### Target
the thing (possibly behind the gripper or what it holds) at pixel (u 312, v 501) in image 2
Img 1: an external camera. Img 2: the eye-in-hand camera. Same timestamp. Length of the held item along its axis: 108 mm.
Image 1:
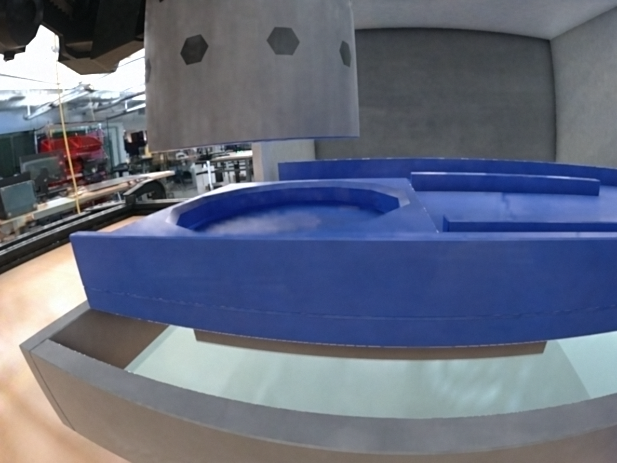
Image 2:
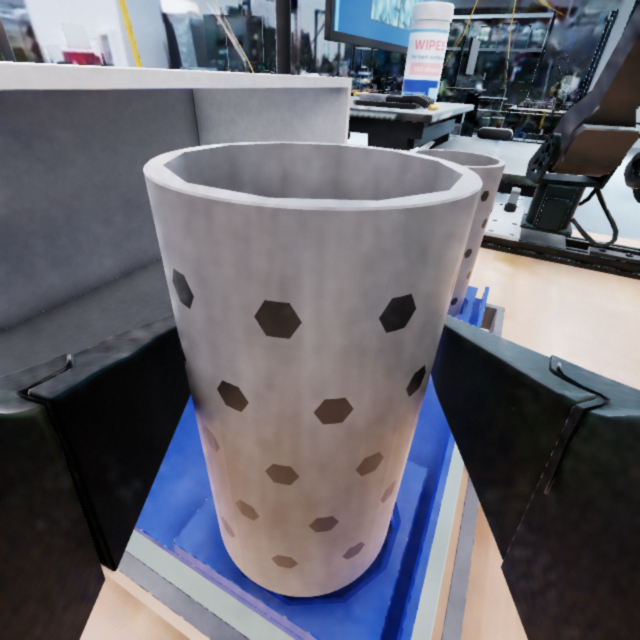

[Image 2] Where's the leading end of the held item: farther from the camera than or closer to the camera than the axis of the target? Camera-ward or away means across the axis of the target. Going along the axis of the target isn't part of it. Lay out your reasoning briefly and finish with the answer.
Image 2: bottom at (305, 497), target at (312, 501)
Image 1: bottom at (253, 142), target at (287, 198)
Let g be the gap along the axis, d the offset away from image 2's camera, and s the offset to the right in image 2
s ≈ -2.8 mm
In image 2 it looks 1.1 mm out along the axis: 0.48 g + 0.88 d + 0.02 s = 1.1
In image 1 it looks 16.3 mm out along the axis: 0.98 g + 0.03 d - 0.18 s = 16.3
Solving: g = 16.4 mm, d = -7.6 mm
So: closer
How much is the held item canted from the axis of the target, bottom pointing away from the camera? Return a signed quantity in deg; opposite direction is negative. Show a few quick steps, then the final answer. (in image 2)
If it were straight, the held item would be seen about 29° from end-on
It's seen about 31° from end-on
Its back end leans 31 - 29 = 2° farther from the camera, so its bottom points closer to the camera
So: -2
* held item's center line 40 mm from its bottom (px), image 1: (248, 9)
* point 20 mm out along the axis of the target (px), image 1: (281, 126)
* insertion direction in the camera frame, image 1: [0.07, 0.96, 0.28]
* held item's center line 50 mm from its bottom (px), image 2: (308, 392)
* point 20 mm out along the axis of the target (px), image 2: (314, 471)
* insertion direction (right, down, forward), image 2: [-0.04, 0.83, 0.56]
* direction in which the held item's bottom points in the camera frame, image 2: [-0.04, 0.84, 0.54]
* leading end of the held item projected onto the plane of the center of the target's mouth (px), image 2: (304, 521)
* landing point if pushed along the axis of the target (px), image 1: (258, 199)
